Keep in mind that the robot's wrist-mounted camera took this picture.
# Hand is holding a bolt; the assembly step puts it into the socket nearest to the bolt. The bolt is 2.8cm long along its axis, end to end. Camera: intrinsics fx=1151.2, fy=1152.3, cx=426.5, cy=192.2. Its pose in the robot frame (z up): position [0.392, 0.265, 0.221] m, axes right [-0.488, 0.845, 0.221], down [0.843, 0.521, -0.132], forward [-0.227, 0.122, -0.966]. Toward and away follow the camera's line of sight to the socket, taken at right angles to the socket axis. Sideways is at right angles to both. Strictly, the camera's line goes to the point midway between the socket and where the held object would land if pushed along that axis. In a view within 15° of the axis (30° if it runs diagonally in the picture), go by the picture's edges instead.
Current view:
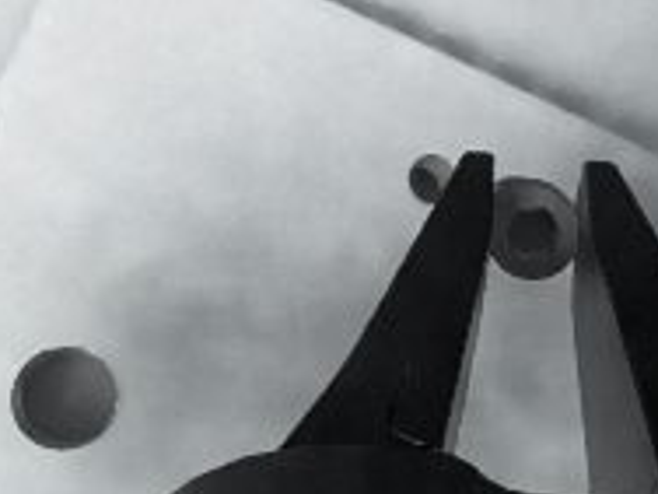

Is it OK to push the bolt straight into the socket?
Not yet. Tilt the bolt's rear end 9° up in the image and 18° away from the camera, pivoting on its leading end. Shift the bolt 9.3 mm up in the image and 1.5 mm towards the camera. Then guide it straight in.

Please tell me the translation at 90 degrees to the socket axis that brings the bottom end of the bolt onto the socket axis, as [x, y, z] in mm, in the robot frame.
[-3.6, -8.7, 0.0]

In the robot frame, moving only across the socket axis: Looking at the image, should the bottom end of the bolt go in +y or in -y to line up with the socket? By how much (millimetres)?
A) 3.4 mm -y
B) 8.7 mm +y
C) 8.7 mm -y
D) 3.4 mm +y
C

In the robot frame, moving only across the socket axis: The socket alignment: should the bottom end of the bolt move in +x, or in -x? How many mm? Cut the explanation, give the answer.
-x, 3.6 mm

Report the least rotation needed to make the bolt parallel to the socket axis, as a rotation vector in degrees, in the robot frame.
[-1, -20, 0]

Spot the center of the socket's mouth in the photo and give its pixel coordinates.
[433, 179]

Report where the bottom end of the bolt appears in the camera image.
[513, 200]

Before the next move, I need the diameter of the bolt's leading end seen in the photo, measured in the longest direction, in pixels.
53 px

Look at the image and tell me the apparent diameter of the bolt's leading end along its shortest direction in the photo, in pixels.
51 px

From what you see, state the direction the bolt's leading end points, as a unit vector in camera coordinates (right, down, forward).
[-0.02, -0.15, 0.99]

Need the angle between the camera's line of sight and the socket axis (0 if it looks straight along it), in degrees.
16°

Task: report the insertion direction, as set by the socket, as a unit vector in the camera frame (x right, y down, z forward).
[-0.22, 0.13, 0.97]

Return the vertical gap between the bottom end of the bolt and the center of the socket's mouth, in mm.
30.4 mm

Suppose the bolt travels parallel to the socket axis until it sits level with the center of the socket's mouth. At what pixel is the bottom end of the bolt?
[464, 221]
